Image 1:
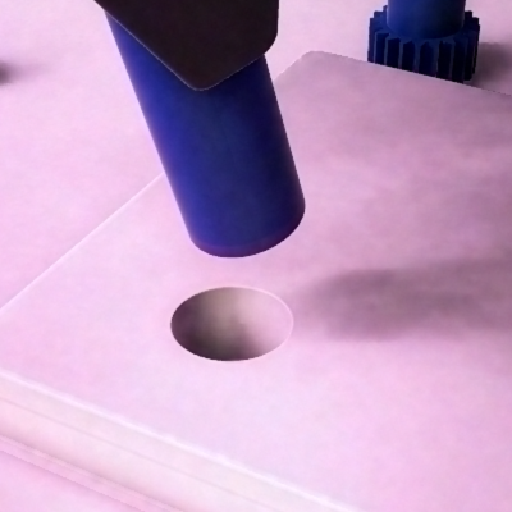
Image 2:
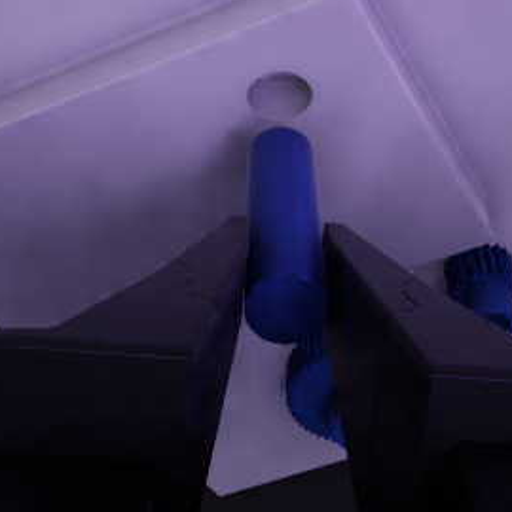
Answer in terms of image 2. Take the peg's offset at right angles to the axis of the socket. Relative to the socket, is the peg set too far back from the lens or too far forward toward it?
Too far back from the lens, 2.8 mm.

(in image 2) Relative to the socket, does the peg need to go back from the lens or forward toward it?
Forward toward the lens, 2.8 mm.

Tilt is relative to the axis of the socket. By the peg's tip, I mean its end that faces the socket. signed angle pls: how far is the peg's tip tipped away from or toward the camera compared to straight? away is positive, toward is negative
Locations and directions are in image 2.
+15°

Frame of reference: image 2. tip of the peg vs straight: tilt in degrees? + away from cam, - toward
+15°

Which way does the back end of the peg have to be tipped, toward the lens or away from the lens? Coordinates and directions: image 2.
Away from the lens
